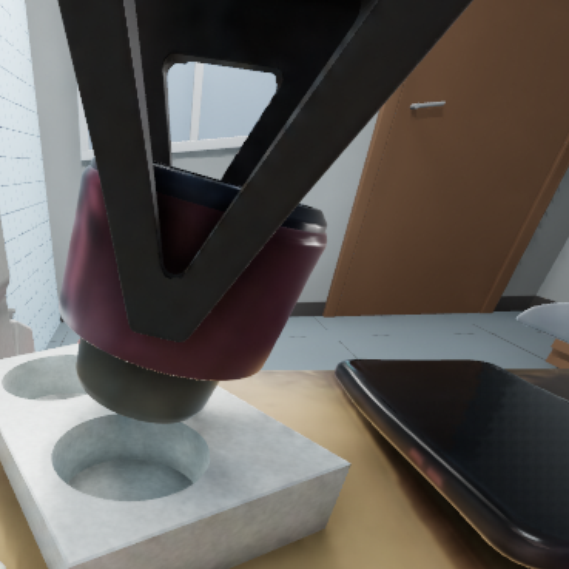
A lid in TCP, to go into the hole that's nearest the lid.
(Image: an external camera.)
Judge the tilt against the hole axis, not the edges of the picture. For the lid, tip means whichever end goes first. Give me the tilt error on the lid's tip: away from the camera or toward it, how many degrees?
Away from the camera, 2°

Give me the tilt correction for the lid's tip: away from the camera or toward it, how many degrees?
Toward the camera, 2°

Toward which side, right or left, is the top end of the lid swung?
right

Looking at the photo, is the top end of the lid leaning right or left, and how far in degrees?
Right, 16°

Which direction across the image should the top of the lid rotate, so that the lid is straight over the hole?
Left

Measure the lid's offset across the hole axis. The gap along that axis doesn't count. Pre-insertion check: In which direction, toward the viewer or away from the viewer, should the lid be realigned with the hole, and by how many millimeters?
Toward the viewer, 19.5 mm

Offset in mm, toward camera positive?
-19.5 mm

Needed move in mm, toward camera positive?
19.5 mm

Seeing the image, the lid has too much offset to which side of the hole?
The right
